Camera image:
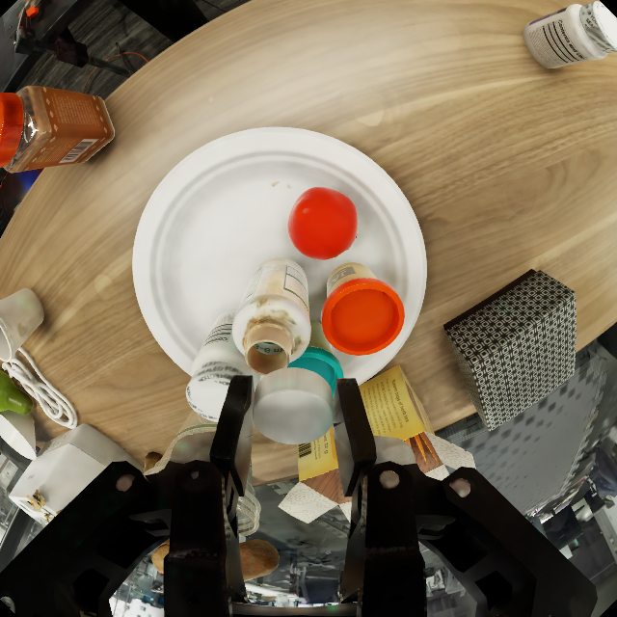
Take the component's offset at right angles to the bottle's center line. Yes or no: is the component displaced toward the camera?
Yes
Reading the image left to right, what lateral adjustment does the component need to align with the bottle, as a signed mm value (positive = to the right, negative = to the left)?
-12.3 mm
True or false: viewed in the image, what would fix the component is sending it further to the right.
False
